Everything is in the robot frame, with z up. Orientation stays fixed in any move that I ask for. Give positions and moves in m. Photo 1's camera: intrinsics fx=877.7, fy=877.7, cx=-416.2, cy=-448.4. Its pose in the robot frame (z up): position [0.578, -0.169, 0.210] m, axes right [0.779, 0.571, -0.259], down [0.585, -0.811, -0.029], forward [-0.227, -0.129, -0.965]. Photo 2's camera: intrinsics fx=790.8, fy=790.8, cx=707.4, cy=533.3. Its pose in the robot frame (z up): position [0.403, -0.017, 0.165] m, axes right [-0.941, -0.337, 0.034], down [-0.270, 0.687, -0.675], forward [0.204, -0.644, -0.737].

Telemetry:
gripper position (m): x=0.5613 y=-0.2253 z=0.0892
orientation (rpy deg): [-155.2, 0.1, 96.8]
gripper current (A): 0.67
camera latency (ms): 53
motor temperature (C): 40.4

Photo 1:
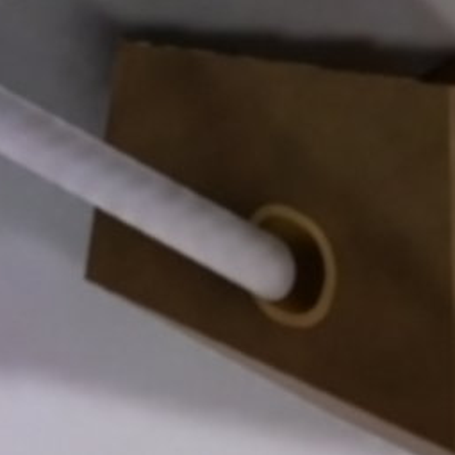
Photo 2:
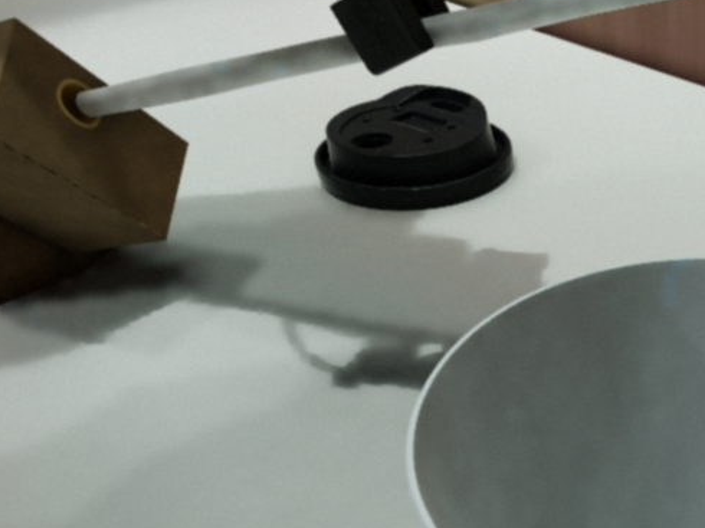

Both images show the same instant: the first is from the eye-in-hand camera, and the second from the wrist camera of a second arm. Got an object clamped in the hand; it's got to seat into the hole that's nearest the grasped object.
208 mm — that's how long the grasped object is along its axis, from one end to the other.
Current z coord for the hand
0.0892 m
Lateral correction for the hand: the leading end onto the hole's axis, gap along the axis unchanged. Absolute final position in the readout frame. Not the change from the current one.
x=0.5613 y=-0.2232 z=0.0901
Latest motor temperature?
40.4 C
